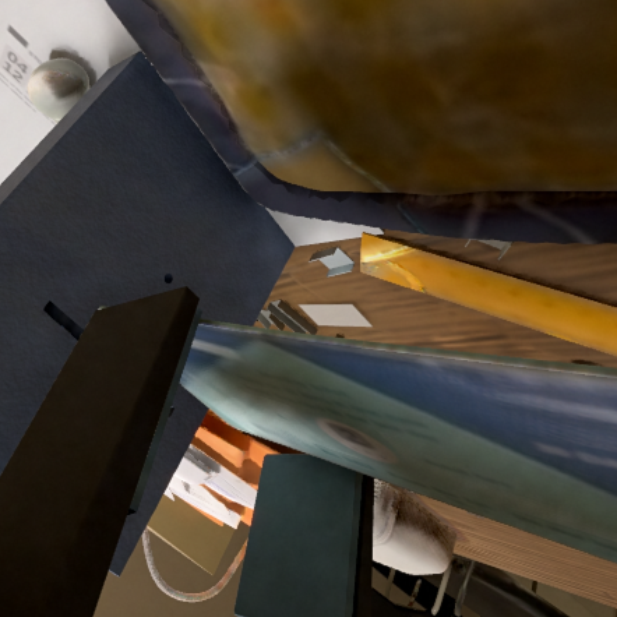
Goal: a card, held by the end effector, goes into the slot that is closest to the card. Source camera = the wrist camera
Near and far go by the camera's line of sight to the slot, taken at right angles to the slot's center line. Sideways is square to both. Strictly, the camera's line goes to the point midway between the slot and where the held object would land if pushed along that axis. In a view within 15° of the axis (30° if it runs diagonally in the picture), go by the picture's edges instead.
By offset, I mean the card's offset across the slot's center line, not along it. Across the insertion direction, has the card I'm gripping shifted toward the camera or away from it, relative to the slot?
It has shifted toward the camera.
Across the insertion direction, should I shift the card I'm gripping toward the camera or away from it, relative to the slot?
I should shift it away from the camera.
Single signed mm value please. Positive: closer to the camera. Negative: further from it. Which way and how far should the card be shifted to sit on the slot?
-2.4
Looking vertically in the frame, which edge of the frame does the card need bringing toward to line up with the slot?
The bottom edge
